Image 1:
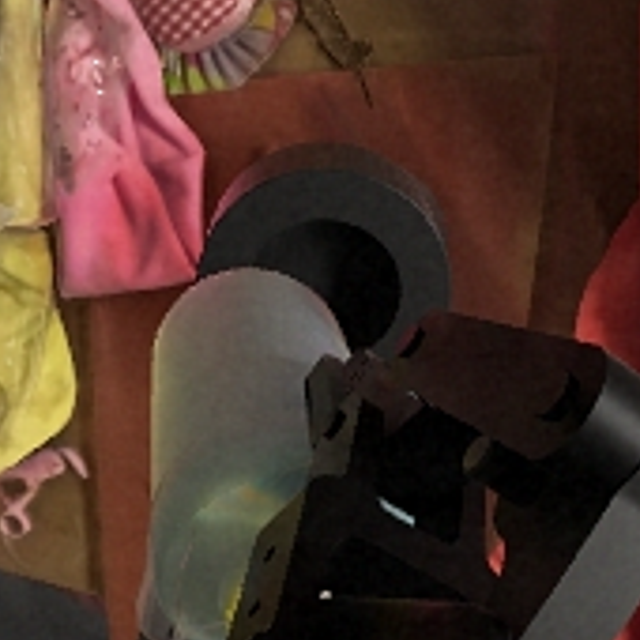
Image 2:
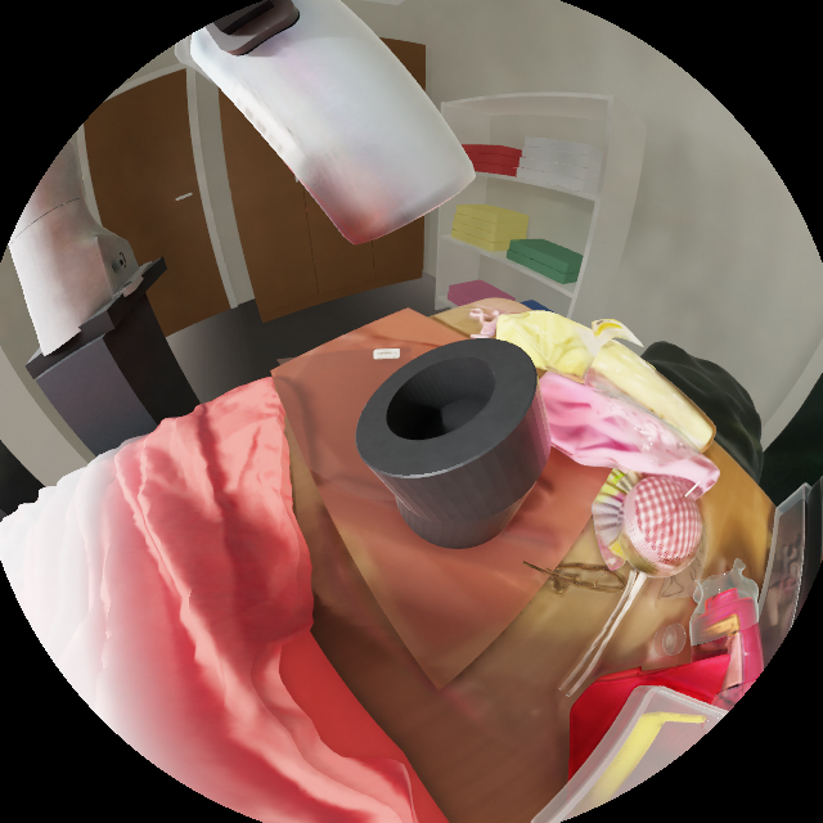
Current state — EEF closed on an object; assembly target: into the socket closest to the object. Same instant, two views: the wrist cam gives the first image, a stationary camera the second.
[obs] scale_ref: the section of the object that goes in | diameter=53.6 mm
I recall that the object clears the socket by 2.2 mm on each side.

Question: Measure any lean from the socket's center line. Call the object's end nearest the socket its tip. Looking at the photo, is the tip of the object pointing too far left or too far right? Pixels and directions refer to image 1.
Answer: It's pointing too far left.

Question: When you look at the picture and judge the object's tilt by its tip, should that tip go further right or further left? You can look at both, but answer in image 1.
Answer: The tip should go further right.
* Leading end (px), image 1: [247, 353]
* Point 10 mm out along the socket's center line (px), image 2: [429, 378]
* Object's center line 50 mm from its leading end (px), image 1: [264, 434]
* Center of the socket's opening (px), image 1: [323, 293]

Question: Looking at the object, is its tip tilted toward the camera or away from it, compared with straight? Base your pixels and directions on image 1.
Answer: away

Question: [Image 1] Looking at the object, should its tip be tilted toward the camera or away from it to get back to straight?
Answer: toward
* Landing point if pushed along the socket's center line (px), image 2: [490, 373]
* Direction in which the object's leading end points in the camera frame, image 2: [0.52, 0.56, 0.64]
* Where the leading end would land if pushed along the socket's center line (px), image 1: [264, 253]
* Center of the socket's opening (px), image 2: [438, 393]

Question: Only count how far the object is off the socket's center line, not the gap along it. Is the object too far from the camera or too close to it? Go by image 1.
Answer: Too close to the camera, by 14.0 mm.
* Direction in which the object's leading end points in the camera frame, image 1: [-0.17, -0.21, 0.96]
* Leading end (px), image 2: [413, 208]
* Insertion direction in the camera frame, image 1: [-0.02, -0.29, 0.96]
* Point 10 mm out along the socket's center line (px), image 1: [323, 303]

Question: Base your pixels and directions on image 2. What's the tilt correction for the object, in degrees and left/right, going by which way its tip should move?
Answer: 5° left

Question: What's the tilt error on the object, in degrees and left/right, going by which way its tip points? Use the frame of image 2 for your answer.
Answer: 5° right
